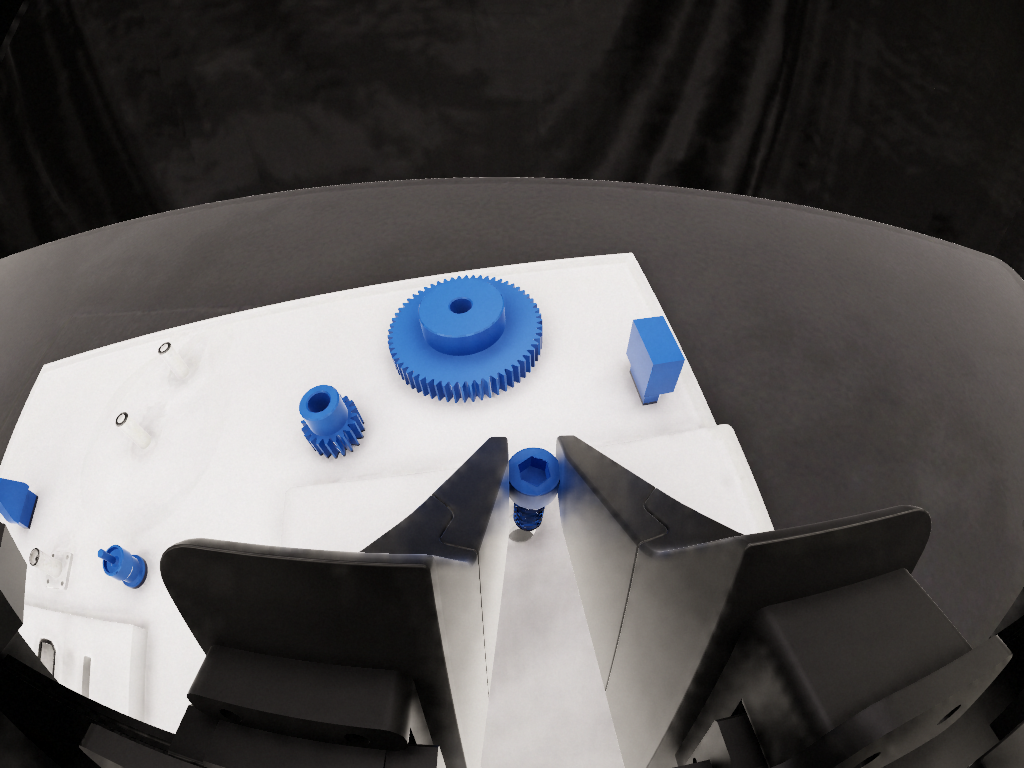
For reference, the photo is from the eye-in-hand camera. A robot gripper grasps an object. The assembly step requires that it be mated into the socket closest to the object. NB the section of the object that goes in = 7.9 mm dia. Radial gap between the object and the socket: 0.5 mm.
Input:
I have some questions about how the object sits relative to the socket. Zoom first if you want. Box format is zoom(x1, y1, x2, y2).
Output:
zoom(460, 450, 580, 570)
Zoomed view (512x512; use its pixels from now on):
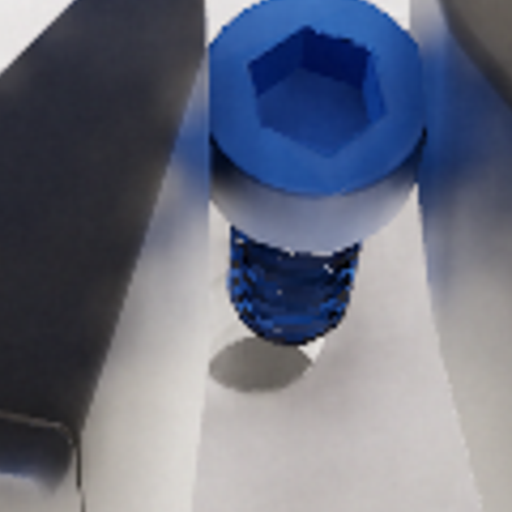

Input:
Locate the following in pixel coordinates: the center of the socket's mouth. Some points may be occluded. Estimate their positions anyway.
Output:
(255, 328)

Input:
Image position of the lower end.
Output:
(289, 288)

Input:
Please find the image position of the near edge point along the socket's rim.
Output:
(259, 391)

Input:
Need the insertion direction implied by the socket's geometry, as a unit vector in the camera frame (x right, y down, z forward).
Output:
[0.05, 0.61, 0.79]

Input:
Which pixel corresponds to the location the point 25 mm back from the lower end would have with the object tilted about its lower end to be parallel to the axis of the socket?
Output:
(281, 116)

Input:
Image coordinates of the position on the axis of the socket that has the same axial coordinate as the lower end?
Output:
(252, 289)

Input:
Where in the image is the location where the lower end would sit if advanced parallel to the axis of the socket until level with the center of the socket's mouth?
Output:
(291, 327)

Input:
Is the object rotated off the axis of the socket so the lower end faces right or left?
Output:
Left
